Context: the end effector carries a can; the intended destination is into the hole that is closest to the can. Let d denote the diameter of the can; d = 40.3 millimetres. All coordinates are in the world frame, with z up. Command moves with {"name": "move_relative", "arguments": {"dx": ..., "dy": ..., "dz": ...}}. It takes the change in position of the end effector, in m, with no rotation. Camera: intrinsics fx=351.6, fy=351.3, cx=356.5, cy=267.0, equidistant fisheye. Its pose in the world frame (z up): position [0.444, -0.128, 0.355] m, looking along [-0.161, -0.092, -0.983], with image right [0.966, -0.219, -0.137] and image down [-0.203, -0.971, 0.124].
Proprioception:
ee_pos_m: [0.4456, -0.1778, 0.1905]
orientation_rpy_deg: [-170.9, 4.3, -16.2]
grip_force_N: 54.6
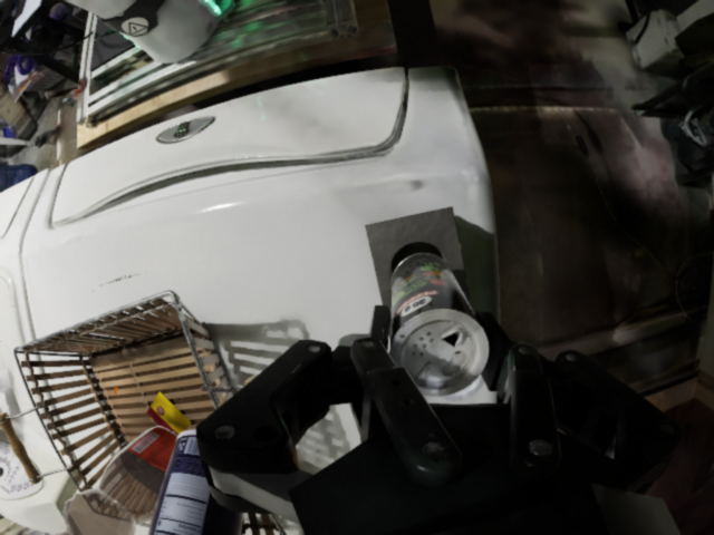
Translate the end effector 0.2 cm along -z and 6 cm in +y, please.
{"name": "move_relative", "arguments": {"dx": 0.0000, "dy": 0.0600, "dz": -0.0020}}
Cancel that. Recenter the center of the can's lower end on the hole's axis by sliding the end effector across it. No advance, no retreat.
{"name": "move_relative", "arguments": {"dx": -0.0004, "dy": 0.0033, "dz": 0.0000}}
